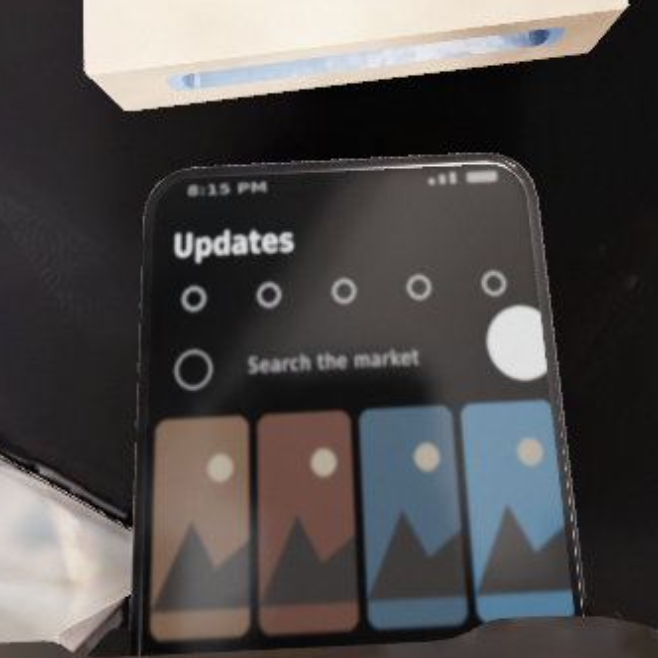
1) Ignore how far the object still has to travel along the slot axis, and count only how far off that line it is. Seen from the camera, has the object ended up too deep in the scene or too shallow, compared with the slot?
Too shallow
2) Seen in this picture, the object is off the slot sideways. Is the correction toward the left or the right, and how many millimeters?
Toward the right, 8.6 mm
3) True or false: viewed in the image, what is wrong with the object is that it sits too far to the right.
False
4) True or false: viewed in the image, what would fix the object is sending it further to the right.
True
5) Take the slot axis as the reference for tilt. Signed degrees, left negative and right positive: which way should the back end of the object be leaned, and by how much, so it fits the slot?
+5°
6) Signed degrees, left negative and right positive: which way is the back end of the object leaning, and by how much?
-5°
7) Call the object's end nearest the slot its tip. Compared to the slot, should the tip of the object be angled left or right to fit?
Left.
